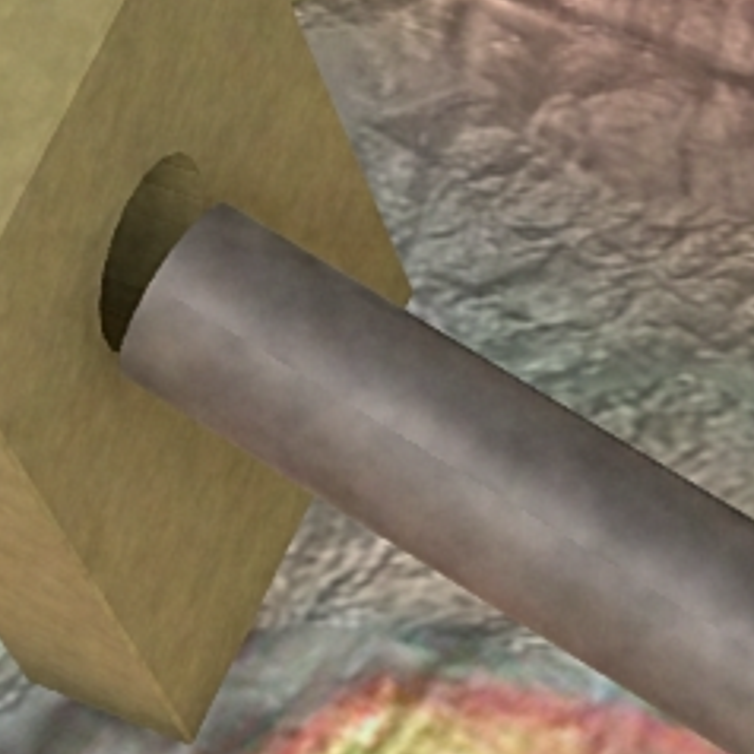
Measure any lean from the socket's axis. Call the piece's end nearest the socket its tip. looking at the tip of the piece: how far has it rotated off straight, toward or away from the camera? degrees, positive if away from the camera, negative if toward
-8°
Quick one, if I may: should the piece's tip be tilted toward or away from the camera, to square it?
Away
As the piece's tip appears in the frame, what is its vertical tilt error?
Tip tilted up
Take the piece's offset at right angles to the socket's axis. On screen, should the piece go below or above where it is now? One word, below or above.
above
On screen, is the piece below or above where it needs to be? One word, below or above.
below
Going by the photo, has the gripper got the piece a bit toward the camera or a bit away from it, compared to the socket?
A bit toward the camera, 4.2 mm.
